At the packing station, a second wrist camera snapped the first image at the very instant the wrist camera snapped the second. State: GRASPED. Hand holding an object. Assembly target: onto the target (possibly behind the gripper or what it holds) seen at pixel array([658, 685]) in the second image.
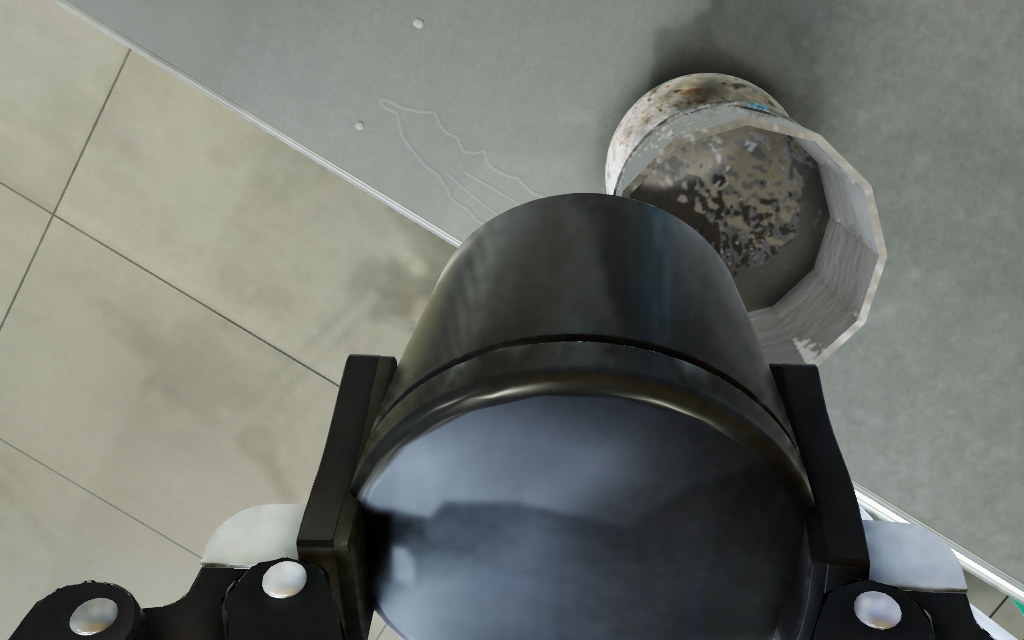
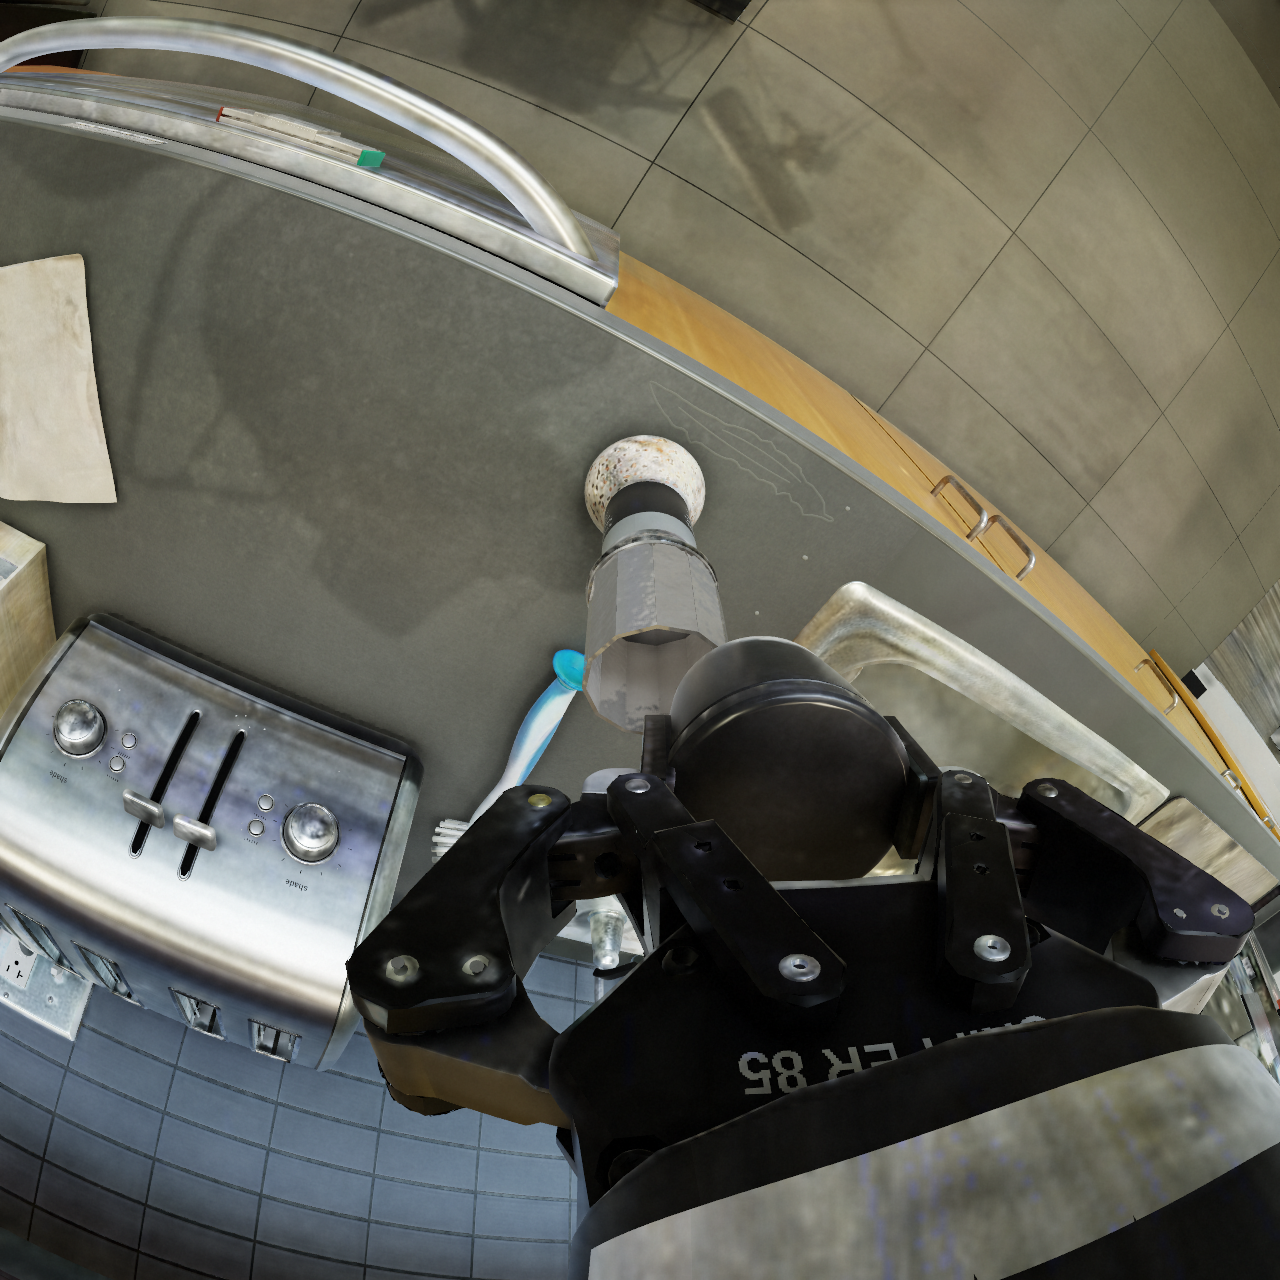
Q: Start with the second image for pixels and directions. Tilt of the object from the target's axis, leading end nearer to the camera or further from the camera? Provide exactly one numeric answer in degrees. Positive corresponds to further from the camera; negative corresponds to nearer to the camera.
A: 21
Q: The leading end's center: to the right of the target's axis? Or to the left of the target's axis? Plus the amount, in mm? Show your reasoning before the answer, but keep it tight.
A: Leading end at (756, 716), target at (658, 685)
Gap along the axis ≈ 22.2 mm
Pushed straight on, it lands at (745, 666)
Its miss has a component of 89.0 px to the right
Scale that way ≈ 3.14 px/mm
Offset = 89.0 / 3.14 = 28.3 mm
Final answer: 28.3 mm right
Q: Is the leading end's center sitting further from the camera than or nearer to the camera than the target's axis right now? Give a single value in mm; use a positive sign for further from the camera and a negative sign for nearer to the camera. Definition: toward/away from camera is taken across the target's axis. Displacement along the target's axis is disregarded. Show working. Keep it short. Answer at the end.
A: The second image: leading end at (756, 716), target at (658, 685)
The first image: leading end at (584, 325), target at (744, 258)
Let g be the gap along the axis, d the offset away from the second image's camera, and s the offset to the right in the second image
s ≈ 28.4 mm
In the second image it looks 10.8 mm out along the axis: 0.69 g + 0.72 d - 0.07 s = 10.8
In the first image it looks -2.2 mm out along the axis: 0.21 g - 0.91 d - 0.35 s = -2.2
Solving: g = 22.1 mm, d = -3.4 mm
Final answer: -3.4
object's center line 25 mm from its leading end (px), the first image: (583, 425)
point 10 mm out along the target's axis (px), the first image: (750, 269)
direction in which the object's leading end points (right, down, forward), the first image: [0.06, -0.58, 0.82]
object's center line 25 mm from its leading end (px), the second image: (769, 758)
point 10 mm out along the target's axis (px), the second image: (660, 707)
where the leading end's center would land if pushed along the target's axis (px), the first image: (590, 295)
